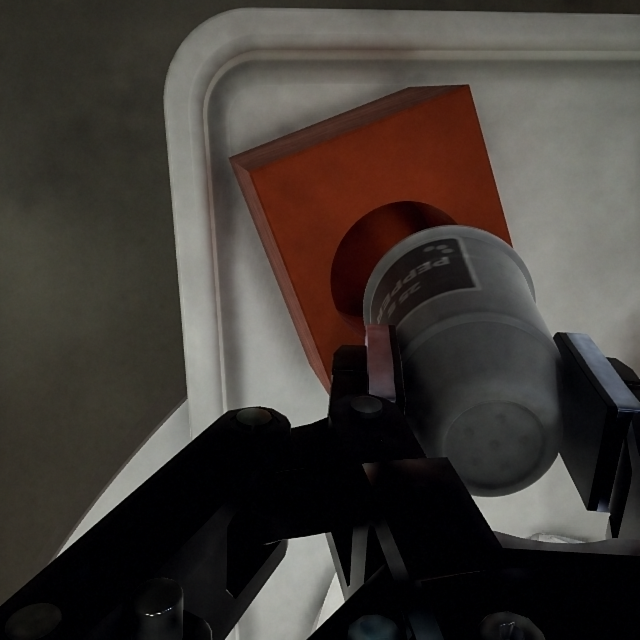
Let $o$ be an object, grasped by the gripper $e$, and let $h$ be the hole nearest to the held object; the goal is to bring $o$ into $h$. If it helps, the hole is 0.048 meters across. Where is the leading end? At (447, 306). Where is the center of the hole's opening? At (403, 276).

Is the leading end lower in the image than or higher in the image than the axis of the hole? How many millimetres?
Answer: 0 mm
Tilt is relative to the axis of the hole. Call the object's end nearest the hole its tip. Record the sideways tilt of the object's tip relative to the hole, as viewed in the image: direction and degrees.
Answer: Right, 15°
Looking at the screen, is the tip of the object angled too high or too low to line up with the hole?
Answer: Too high
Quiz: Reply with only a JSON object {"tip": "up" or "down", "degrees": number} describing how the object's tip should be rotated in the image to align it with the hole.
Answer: {"tip": "down", "degrees": 6}
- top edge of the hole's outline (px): (405, 201)
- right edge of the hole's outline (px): (473, 272)
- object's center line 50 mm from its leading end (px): (476, 391)
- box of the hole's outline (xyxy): [330, 201, 473, 346]
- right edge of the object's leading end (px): (533, 309)
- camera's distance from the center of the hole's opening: 24.2 cm
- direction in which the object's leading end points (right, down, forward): [0.04, -0.38, 0.92]
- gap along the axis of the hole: 36 mm
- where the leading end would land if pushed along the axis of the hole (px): (405, 277)
